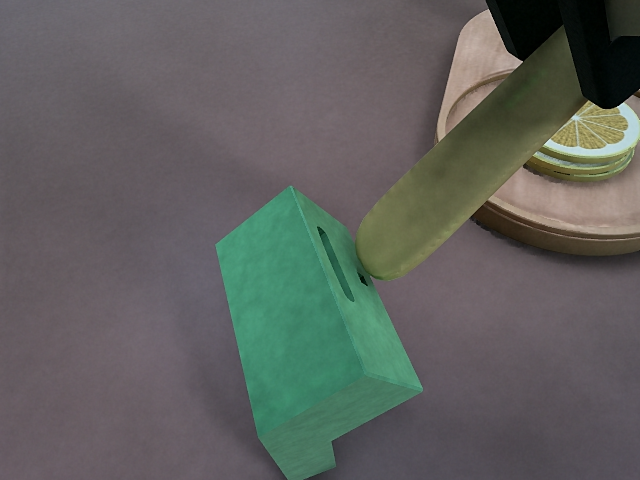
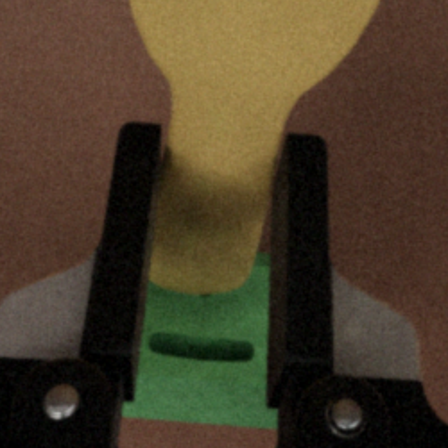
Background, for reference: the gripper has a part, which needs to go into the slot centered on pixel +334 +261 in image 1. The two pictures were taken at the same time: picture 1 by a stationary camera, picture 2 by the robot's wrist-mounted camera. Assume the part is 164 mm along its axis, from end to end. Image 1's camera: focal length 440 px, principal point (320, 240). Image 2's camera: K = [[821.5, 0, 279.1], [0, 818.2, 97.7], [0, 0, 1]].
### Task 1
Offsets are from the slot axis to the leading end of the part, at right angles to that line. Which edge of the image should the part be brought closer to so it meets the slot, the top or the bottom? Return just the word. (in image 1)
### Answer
top
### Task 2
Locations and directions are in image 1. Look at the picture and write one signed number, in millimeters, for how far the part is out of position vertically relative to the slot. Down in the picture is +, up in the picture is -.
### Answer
+5 mm
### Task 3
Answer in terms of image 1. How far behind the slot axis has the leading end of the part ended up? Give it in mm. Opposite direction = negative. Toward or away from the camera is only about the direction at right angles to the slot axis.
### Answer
14
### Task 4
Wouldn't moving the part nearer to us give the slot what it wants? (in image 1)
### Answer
Yes
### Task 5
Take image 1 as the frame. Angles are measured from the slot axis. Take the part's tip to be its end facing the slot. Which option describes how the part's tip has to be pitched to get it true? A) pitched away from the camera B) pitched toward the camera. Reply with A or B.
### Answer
B
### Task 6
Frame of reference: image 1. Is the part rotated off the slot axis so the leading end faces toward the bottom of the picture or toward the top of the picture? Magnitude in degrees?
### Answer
9° down
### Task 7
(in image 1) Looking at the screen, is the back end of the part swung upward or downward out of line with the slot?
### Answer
upward
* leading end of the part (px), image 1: (362, 264)
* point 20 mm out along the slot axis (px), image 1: (395, 218)
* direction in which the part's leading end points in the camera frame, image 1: [-0.63, 0.67, 0.39]
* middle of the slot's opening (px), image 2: (201, 348)
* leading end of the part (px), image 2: (193, 287)
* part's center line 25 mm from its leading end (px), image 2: (200, 258)
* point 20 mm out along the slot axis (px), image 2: (215, 314)
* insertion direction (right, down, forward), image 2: [-0.22, 0.61, 0.76]
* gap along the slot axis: 2 mm
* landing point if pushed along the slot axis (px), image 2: (192, 291)
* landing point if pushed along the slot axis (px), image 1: (356, 268)
